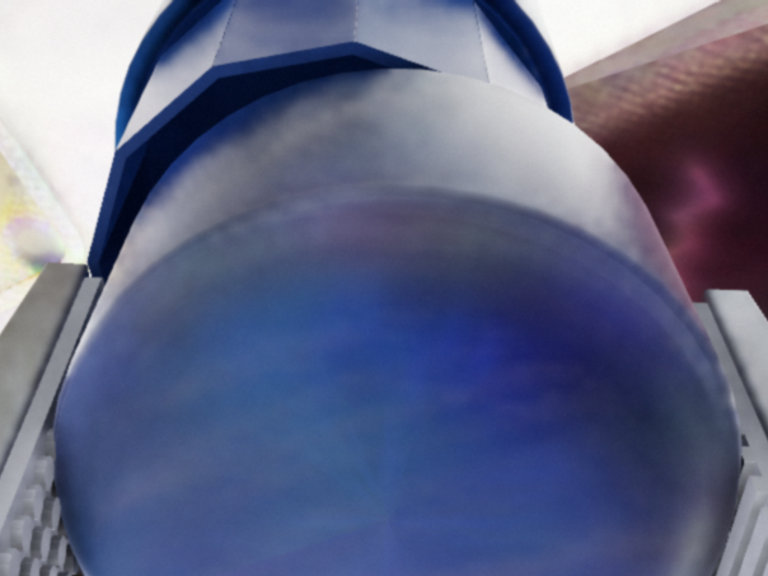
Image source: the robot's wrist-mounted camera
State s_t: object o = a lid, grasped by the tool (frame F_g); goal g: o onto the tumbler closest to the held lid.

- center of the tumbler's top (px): (331, 283)
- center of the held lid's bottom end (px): (387, 336)
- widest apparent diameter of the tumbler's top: 492 px
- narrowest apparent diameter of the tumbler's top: 421 px
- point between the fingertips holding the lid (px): (386, 342)
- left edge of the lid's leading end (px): (117, 325)
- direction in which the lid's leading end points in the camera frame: [0.07, -0.54, 0.84]
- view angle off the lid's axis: 31 deg
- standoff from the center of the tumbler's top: 3.1 mm
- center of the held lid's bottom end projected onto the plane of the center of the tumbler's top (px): (387, 322)
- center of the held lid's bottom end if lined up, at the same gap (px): (330, 297)

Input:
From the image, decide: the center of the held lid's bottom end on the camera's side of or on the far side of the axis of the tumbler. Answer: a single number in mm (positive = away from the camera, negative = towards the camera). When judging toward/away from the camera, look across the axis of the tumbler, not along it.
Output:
5.2

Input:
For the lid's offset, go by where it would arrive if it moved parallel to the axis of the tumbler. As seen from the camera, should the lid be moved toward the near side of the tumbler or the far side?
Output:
near

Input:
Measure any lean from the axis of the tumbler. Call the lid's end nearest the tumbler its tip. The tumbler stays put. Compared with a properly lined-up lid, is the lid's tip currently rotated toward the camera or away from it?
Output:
The tip is rotated 3° away from the camera.

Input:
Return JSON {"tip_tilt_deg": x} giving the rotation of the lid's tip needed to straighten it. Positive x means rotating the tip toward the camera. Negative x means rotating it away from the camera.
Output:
{"tip_tilt_deg": 3}
